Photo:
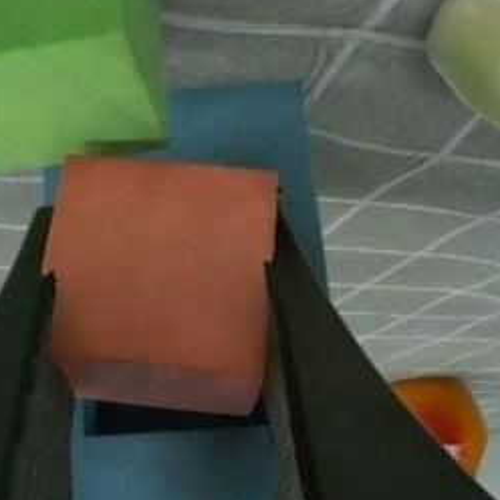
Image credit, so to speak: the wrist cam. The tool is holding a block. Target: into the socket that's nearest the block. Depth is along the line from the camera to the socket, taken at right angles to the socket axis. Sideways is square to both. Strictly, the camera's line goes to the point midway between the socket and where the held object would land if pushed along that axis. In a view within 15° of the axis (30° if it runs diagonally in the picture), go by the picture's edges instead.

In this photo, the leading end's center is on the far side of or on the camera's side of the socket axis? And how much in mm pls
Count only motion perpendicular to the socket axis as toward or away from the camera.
Far side, 2 mm
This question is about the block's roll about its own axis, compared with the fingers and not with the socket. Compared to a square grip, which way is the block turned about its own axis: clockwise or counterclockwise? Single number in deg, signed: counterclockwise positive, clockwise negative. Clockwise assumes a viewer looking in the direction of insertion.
-8.0
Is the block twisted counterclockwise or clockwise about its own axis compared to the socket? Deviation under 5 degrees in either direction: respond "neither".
Clockwise
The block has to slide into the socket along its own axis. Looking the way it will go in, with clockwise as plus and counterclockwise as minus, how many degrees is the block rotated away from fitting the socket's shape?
+9.4°
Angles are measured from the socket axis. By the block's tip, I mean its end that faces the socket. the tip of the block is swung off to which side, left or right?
left
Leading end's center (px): [167, 320]
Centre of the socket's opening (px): [172, 341]
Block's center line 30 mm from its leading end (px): [159, 266]
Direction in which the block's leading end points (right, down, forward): [0.02, 0.39, 0.92]
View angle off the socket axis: 16.1 degrees
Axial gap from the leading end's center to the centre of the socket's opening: 6 mm
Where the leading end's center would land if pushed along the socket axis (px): [171, 328]
